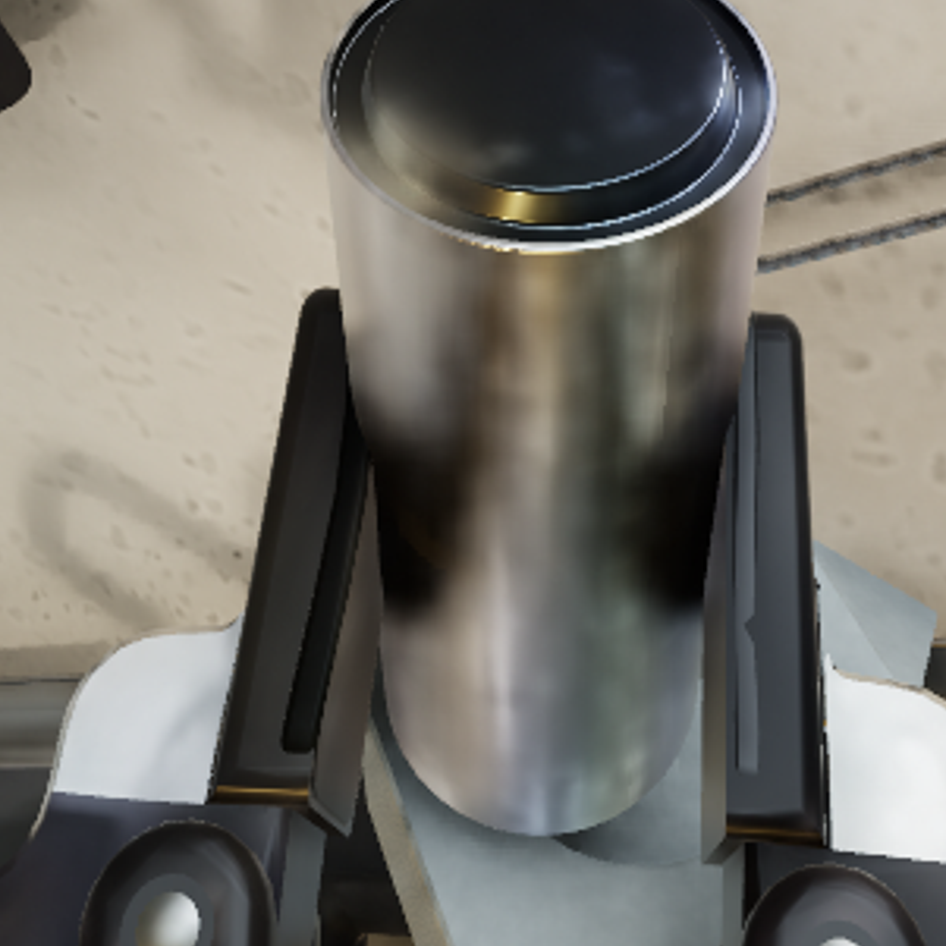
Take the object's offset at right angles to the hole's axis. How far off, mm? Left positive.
9.4 mm
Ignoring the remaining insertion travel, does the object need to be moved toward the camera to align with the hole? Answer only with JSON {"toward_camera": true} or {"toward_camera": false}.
{"toward_camera": false}
